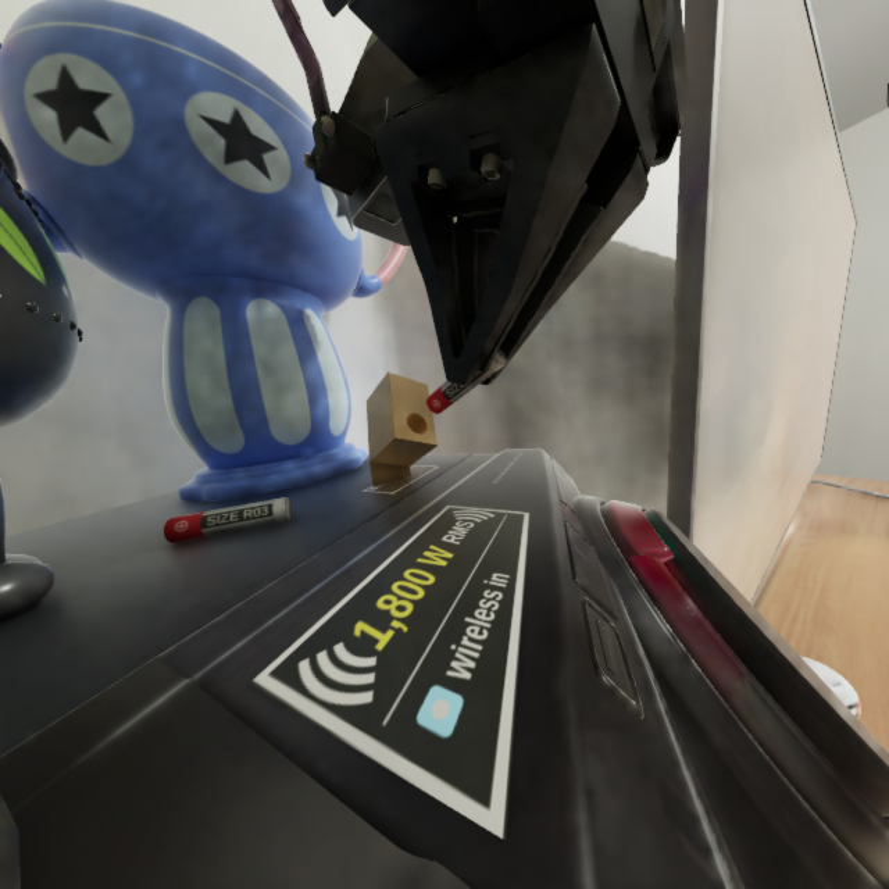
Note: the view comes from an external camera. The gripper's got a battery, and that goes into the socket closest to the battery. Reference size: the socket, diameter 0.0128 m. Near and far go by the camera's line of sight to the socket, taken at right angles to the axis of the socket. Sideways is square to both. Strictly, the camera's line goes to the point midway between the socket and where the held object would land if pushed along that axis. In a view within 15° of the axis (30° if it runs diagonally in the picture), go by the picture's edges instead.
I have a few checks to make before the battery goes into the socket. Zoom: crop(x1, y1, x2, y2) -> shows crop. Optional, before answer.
crop(360, 330, 500, 470)
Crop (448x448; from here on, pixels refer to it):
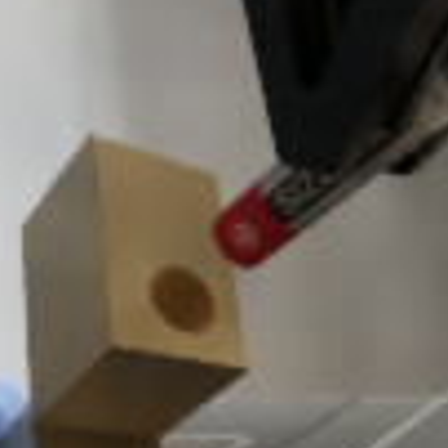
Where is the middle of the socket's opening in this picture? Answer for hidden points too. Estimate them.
(183, 299)
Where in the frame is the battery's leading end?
(233, 244)
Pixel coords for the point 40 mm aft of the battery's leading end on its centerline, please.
(415, 95)
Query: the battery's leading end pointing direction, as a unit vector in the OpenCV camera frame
[-0.61, 0.37, 0.70]
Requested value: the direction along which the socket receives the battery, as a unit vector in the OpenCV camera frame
[-0.59, 0.43, 0.68]
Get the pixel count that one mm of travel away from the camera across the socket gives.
4.2
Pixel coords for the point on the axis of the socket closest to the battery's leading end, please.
(229, 256)
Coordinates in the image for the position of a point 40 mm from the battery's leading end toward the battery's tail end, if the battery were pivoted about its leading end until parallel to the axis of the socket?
(409, 78)
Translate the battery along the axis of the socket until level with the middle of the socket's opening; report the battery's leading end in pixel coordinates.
(187, 287)
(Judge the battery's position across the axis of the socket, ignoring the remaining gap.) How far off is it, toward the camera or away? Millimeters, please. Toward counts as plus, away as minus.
-3 mm
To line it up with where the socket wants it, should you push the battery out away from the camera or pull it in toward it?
Pull in
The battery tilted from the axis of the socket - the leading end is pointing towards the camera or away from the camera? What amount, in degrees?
away, 2°
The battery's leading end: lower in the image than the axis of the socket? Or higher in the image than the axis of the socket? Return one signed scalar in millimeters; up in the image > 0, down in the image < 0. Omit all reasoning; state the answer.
+1
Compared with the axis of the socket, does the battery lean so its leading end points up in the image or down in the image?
up
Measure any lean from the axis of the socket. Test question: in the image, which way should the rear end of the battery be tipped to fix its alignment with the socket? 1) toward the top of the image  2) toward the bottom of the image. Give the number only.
1
